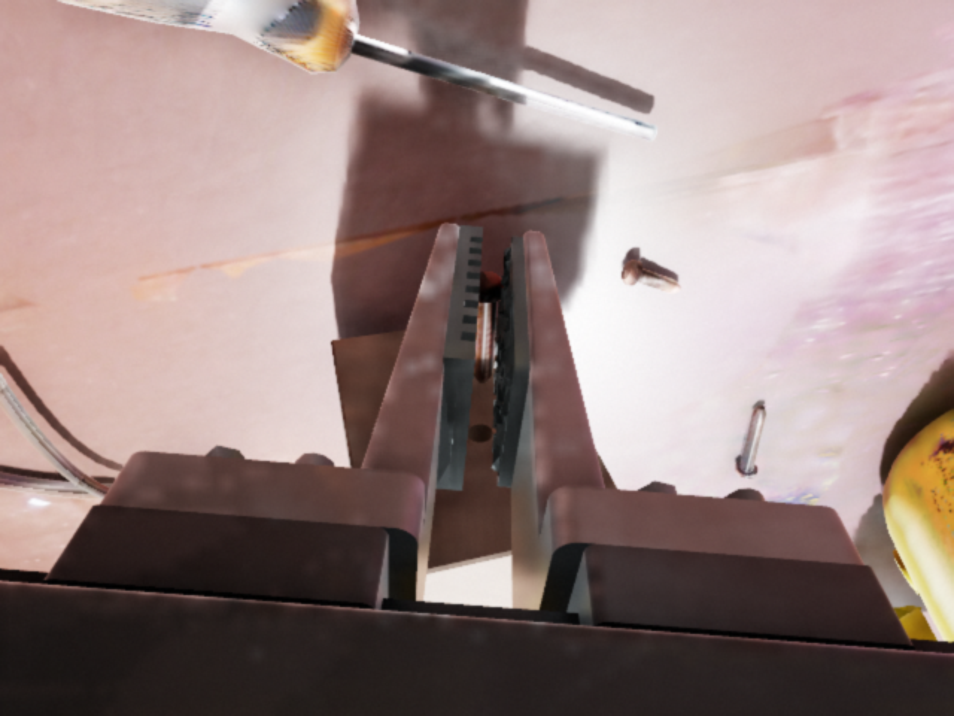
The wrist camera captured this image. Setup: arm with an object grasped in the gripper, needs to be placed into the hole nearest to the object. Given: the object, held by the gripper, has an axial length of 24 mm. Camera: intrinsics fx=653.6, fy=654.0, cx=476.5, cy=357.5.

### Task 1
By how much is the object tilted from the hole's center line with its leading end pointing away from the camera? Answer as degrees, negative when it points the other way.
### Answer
+1.0
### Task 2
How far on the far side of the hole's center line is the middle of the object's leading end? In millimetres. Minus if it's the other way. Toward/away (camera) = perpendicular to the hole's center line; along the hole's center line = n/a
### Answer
+1.9
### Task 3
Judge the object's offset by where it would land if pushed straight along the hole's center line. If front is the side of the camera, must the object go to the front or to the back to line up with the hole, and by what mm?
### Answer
To the front, 1.9 mm.
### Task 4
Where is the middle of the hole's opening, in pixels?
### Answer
[480, 433]
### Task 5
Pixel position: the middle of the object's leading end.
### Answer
[482, 379]
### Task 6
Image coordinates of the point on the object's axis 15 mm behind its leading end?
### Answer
[484, 319]
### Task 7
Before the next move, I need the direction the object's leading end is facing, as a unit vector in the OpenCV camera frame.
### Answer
[-0.02, 0.76, 0.65]
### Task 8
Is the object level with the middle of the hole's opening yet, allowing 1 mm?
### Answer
No
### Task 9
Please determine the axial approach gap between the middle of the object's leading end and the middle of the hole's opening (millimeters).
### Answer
13.3 mm
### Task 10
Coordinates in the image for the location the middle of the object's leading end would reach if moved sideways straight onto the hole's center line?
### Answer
[482, 386]
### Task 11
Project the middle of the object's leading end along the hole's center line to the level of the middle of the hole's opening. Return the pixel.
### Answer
[480, 426]
